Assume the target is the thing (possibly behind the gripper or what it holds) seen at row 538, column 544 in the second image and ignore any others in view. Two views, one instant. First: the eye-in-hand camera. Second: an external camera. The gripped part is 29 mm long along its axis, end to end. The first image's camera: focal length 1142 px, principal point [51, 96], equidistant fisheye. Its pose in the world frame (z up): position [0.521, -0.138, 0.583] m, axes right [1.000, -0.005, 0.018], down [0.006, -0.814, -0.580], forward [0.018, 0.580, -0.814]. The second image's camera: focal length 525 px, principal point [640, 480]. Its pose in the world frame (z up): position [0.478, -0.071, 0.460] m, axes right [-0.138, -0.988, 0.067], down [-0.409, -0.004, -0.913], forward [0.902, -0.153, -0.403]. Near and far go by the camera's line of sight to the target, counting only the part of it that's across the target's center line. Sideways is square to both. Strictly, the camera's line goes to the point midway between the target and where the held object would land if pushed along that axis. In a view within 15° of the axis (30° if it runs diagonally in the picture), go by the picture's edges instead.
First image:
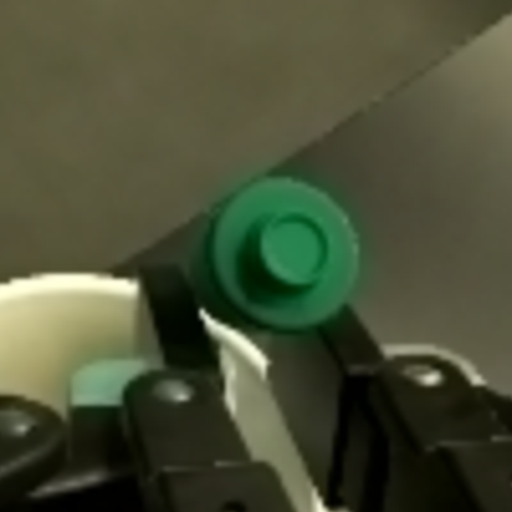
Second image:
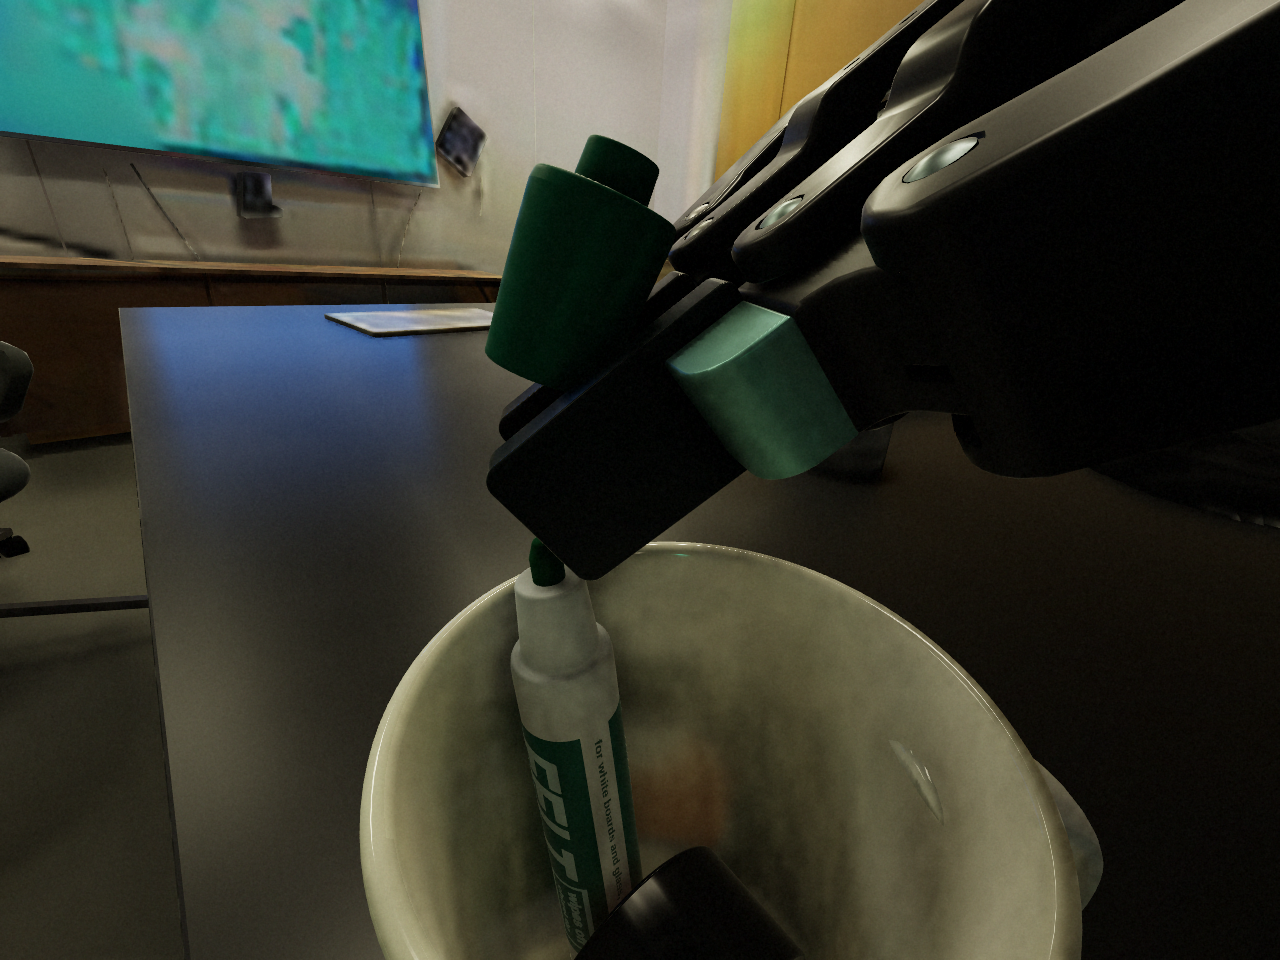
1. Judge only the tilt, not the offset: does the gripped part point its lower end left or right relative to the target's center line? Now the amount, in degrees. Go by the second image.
18° left

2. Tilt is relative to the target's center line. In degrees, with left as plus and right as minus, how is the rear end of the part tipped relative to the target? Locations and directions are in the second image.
-18°

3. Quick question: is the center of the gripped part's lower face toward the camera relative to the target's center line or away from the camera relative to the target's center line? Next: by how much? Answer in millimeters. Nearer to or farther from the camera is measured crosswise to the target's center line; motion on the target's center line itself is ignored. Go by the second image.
1.8 mm away
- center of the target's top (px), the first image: [208, 345]
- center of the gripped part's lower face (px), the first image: [246, 275]
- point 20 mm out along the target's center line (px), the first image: [227, 290]
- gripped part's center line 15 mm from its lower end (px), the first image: [269, 259]
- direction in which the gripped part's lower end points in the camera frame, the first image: [-0.03, 0.29, 0.96]
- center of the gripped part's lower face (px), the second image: [544, 372]
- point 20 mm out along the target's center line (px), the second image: [543, 413]
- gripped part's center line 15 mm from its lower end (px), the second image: [581, 263]
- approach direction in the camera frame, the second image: [-0.07, 0.91, 0.40]
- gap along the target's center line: 25.2 mm
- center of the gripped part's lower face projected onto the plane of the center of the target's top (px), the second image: [545, 532]
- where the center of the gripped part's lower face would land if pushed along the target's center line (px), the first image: [219, 346]
